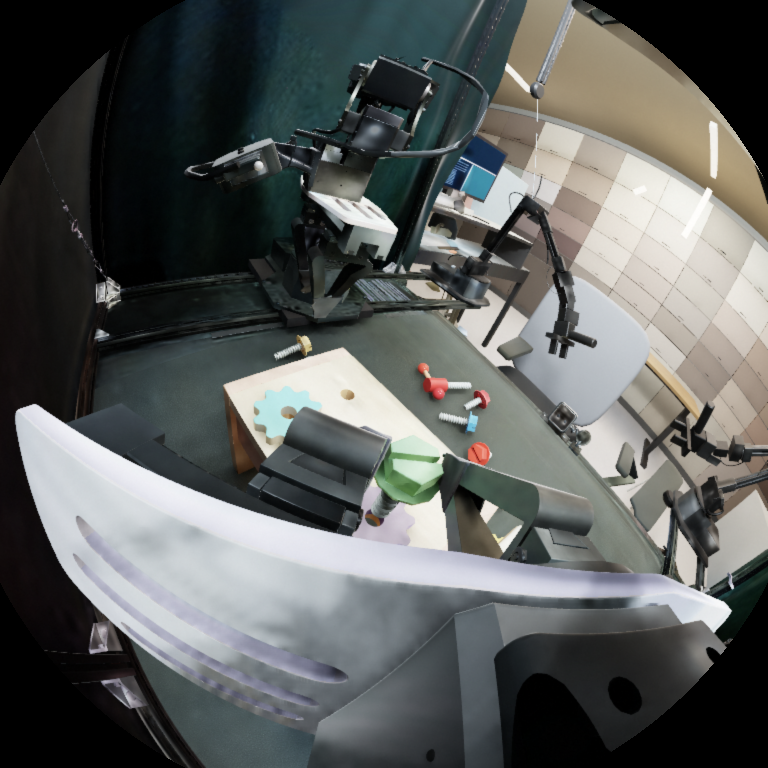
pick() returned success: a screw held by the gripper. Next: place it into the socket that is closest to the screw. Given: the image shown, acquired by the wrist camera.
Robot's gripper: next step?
Move the screw 0.9 mm to the left and 2.7 mm toward the bottom of the picture. Then slide it straight in.
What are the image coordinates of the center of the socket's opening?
(374, 517)
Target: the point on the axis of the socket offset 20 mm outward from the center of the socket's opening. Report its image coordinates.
(384, 504)
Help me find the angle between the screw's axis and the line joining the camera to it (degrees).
30°
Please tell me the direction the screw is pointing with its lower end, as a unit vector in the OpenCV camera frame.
[-0.30, 0.72, 0.62]
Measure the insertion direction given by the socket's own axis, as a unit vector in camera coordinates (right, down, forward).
[-0.30, 0.71, 0.63]
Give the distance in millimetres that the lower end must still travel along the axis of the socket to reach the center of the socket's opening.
5.8 mm
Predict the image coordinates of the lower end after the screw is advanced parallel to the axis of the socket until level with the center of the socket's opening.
(376, 513)
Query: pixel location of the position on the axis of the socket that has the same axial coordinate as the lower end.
(377, 514)
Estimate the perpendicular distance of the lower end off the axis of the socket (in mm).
2.8 mm
